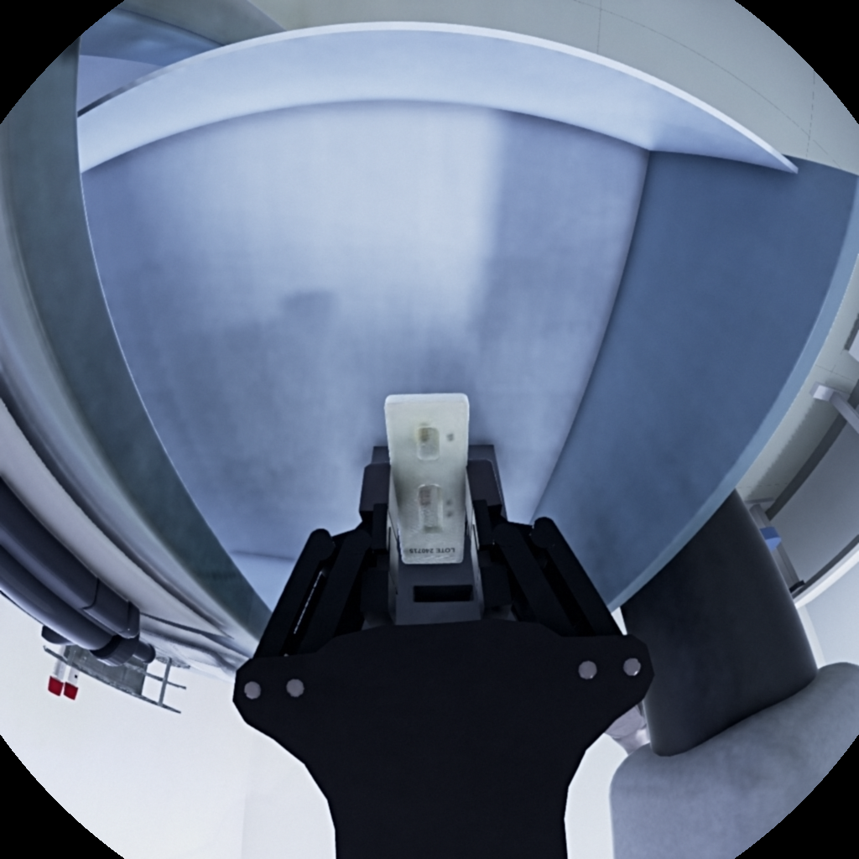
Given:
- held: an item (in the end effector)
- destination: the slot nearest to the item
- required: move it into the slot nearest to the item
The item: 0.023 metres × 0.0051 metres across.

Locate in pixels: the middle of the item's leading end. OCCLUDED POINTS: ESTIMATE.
(432, 559)
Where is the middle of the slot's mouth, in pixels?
(443, 593)
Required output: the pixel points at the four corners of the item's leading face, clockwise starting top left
(403, 554), (461, 553), (462, 563), (402, 564)
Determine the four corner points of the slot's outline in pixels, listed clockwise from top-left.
(413, 585), (472, 584), (474, 600), (412, 602)
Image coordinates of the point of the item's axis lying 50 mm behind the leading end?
(428, 452)
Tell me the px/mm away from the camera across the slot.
2.1
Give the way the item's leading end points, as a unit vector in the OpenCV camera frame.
[0.03, 0.86, 0.51]
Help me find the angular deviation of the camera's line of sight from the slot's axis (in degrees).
23°
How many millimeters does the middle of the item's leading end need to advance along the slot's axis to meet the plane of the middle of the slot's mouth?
22.4 mm
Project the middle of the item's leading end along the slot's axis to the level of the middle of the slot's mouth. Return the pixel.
(432, 582)
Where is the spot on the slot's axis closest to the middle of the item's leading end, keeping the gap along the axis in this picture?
(444, 570)
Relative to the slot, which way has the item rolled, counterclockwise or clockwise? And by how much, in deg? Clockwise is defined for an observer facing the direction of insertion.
0°
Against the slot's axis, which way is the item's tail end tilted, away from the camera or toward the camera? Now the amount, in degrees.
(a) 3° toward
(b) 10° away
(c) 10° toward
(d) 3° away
b
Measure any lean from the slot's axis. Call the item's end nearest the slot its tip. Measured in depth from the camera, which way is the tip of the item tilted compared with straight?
Toward the camera
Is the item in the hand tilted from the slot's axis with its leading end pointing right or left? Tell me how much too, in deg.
Right, 1°
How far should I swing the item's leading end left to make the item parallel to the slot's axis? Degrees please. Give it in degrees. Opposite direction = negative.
1
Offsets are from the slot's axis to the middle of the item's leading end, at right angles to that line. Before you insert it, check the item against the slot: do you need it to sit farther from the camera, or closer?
Closer
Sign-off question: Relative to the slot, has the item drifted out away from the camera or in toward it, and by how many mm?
Out away from the camera, 5.1 mm
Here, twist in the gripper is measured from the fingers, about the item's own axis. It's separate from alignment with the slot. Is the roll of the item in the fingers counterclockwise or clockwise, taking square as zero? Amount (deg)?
Clockwise, 2°
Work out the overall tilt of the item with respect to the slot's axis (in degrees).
10°
